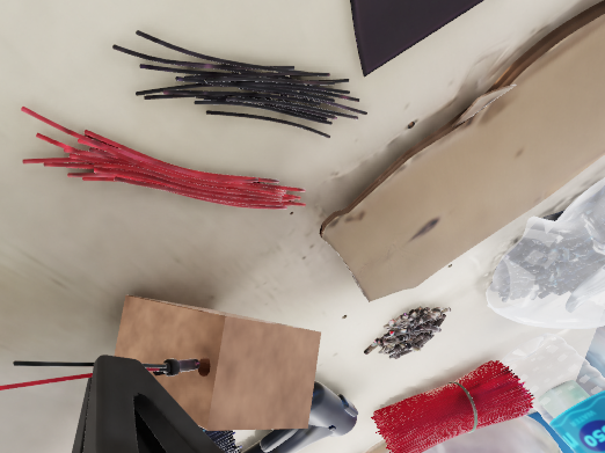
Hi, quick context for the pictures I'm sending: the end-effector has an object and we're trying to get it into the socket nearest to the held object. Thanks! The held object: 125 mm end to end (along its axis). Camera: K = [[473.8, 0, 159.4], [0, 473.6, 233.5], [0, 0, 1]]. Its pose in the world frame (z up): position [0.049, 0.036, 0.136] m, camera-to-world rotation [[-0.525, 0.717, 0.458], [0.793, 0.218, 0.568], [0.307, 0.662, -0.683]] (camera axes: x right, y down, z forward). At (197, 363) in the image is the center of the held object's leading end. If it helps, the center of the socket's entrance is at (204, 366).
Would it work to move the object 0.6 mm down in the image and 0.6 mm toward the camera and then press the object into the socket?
Not yet. Tilt the object's rear end 7.3° up in the image and 6.7° away from the camera, pivoting on its leading end. Then make that move, and guide it straight in.

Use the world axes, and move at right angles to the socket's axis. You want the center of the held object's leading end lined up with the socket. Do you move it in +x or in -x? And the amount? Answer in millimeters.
-x, 0.1 mm

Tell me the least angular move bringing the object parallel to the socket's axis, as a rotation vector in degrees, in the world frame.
[10, 0, 1]

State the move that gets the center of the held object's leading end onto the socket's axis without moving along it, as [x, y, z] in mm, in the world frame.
[-0.1, 0.0, 0.9]
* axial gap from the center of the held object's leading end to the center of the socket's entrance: 2.8 mm
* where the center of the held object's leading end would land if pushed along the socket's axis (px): (203, 364)
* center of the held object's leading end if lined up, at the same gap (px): (198, 365)
